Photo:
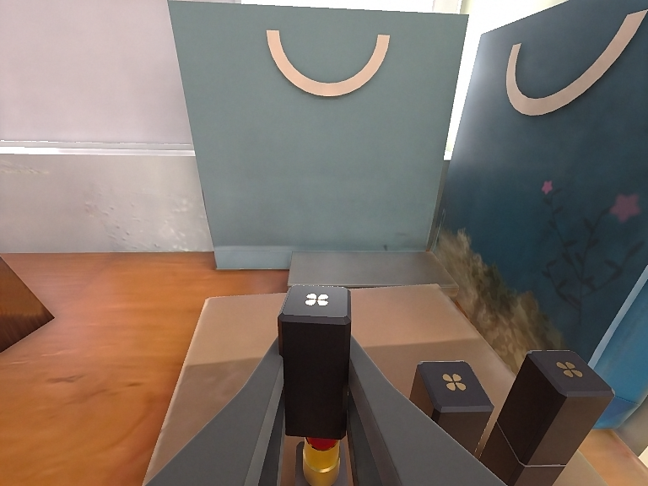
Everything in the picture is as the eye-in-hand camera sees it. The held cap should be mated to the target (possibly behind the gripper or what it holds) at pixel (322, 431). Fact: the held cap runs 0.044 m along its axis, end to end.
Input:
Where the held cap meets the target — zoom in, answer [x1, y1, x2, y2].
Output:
[220, 286, 420, 486]
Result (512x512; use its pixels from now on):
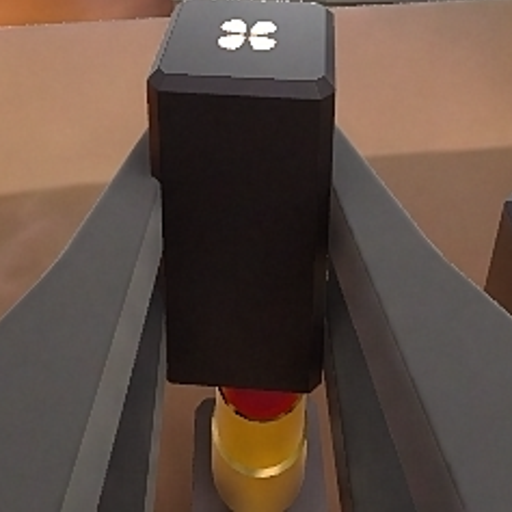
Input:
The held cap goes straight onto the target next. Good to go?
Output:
No. Tilt the held cap's rear end 7° to the near side, pivoting on its leading end. Shift the held cap 2 mm right. Then push it straight on.
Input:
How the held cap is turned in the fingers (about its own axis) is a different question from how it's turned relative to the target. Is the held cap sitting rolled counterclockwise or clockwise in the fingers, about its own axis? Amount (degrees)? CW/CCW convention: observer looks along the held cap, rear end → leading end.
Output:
Clockwise, 7°
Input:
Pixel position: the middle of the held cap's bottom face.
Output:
(246, 317)
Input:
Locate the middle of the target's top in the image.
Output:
(262, 373)
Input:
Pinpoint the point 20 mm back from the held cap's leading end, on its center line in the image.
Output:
(247, 198)
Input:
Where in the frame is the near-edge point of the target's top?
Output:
(261, 423)
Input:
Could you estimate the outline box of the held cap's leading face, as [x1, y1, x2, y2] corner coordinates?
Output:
[156, 253, 322, 395]
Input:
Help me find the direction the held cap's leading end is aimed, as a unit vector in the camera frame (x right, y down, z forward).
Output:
[-0.01, 0.95, 0.32]
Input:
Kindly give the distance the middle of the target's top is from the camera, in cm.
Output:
12.9 cm
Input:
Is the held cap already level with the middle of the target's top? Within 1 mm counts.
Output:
No
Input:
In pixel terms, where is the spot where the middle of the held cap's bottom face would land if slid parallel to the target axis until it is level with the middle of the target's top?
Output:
(245, 371)
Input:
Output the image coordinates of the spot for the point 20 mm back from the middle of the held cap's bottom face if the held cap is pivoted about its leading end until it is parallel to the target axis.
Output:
(249, 214)
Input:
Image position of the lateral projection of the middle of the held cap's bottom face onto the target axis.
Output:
(264, 319)
